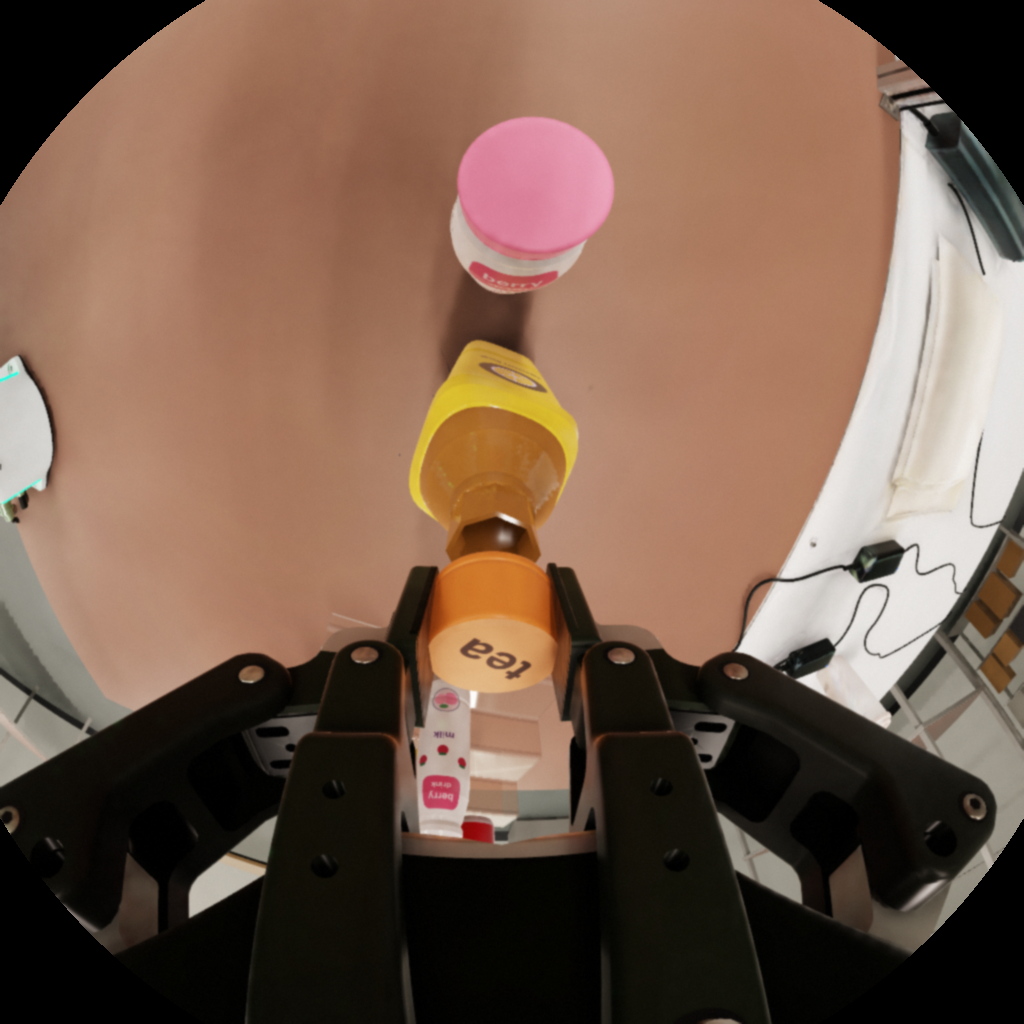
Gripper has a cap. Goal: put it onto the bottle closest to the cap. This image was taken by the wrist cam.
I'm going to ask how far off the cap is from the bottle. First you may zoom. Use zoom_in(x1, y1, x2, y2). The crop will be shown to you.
zoom_in(390, 500, 610, 720)
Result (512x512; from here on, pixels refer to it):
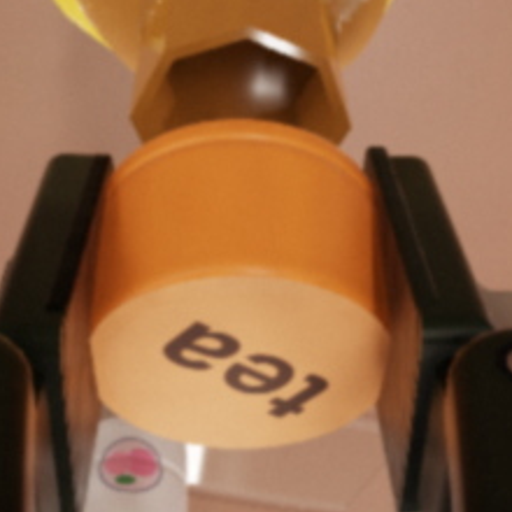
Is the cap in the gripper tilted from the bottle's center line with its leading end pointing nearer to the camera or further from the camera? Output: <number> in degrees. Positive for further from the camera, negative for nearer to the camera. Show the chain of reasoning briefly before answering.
If it were straight, the cap would be seen about 41° from end-on
It's seen about 47° from end-on
Its rear end leans 47 - 41 = 6° further from the camera, so its leading end points nearer to the camera
Final answer: -6
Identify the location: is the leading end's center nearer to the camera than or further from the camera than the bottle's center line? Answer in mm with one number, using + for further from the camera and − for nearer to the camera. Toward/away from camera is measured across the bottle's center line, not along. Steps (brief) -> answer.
Leading end at (238, 219), bottle at (241, 123)
Gap along the axis ≈ 10.3 mm
Pushed straight on, it lands at (237, 162)
Its miss has a component of 39.2 px further from the camera
Scale that way ≈ 6.79 px/mm
Offset = 39.2 / 6.79 = 5.8 mm
Final answer: 5.8
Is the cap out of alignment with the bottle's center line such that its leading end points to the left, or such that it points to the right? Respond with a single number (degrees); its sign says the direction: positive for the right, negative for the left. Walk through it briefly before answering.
Leading end at (238, 219)
20 mm back along its center line: (240, 367)
If it were straight, that would be at (241, 355)
The difference has a component of 1.8 px to the left
At about 10.43 px/mm, that's 1.8 / 10.43 = 0.2 mm
Its rear end leans asin(0.2 / 20) = 1° that way, so its leading end points to the right
Final answer: 1
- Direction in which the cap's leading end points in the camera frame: [-0.04, -0.58, 0.81]
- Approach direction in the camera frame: [-0.05, -0.50, 0.87]
